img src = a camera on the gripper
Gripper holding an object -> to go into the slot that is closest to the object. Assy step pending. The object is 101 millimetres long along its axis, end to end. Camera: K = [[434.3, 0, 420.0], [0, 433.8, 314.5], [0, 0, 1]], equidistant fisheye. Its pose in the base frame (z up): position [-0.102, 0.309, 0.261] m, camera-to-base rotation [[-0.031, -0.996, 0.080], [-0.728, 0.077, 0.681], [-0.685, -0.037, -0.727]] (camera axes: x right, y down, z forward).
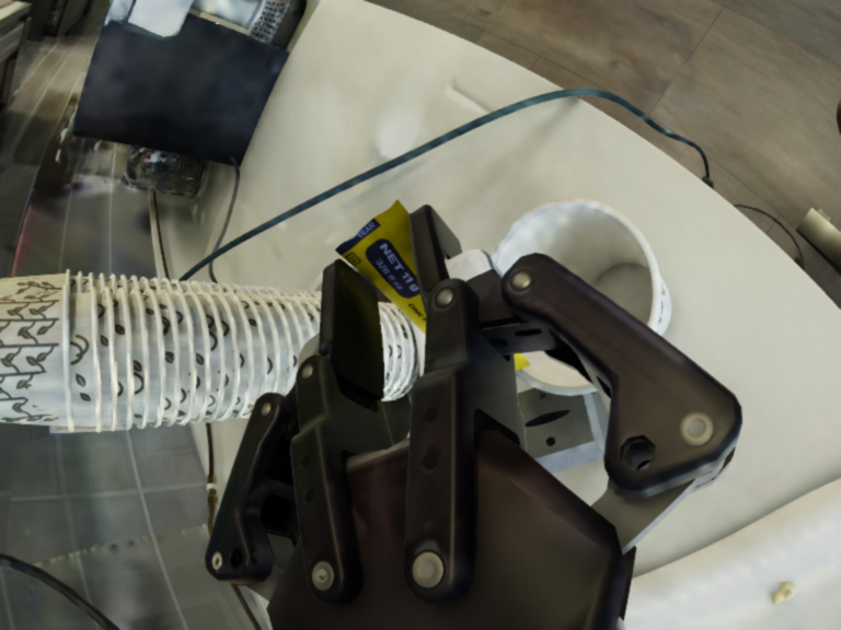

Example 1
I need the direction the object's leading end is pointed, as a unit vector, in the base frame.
[-0.54, 0.04, -0.84]
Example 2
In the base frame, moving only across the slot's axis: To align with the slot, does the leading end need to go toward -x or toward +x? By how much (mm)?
3 mm +x
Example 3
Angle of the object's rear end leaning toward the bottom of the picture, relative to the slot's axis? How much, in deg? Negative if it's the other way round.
-4
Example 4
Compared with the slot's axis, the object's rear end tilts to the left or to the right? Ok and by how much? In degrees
1° left
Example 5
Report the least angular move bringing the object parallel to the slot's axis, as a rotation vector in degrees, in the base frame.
[2, -4, -1]
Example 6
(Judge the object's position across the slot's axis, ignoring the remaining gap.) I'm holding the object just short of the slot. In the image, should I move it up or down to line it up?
up
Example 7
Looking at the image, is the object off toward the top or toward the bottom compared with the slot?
It's off toward the bottom of the image.
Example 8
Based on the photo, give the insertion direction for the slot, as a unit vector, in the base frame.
[-0.48, 0.08, -0.87]
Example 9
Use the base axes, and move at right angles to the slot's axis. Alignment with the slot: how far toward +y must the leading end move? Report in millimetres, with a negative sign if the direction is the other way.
2
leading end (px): [502, 375]
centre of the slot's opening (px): [546, 418]
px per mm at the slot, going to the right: 1.6
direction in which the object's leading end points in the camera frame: [0.56, 0.58, 0.60]
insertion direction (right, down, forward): [0.55, 0.52, 0.65]
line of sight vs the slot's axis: 28°
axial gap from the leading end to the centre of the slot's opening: 68 mm
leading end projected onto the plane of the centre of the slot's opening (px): [548, 423]
